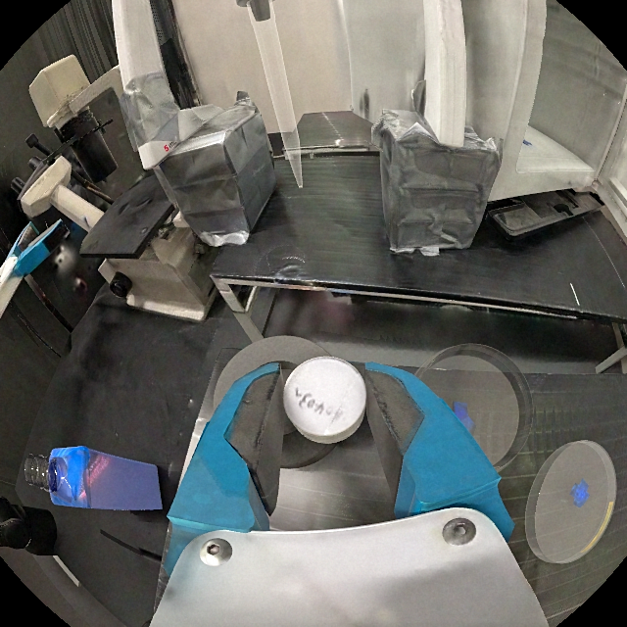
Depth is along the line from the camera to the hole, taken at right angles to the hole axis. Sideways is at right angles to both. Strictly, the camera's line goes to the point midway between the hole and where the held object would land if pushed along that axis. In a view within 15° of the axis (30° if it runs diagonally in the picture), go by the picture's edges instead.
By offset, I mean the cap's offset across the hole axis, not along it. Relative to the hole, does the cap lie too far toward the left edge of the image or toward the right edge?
It lies too far toward the right edge.
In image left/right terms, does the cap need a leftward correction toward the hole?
Yes
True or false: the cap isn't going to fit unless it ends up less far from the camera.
False
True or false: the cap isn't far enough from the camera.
True
